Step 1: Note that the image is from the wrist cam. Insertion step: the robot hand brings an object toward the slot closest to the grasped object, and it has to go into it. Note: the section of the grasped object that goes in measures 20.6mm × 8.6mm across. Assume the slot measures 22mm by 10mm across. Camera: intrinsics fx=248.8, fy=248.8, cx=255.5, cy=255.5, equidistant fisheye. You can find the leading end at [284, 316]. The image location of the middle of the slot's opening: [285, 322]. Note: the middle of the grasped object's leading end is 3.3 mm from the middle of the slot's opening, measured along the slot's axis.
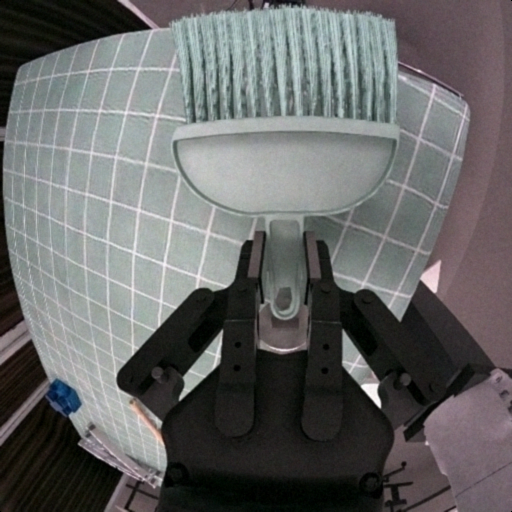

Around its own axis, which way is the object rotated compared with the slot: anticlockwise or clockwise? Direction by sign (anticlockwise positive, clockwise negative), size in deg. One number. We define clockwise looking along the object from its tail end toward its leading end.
2
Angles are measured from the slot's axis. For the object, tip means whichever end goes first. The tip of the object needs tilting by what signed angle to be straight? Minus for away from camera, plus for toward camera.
-14°
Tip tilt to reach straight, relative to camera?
14° away from the camera.
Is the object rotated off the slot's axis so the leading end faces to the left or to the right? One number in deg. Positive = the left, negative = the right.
1
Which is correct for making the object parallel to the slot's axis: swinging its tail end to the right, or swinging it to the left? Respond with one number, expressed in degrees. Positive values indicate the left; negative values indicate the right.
1
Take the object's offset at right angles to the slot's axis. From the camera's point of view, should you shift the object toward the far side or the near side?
The near side
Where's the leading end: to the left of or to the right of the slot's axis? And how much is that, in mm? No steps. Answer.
0.3 mm left
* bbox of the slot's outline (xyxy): [269, 316, 300, 329]
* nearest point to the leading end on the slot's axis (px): [285, 320]
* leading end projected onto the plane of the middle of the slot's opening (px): [284, 318]
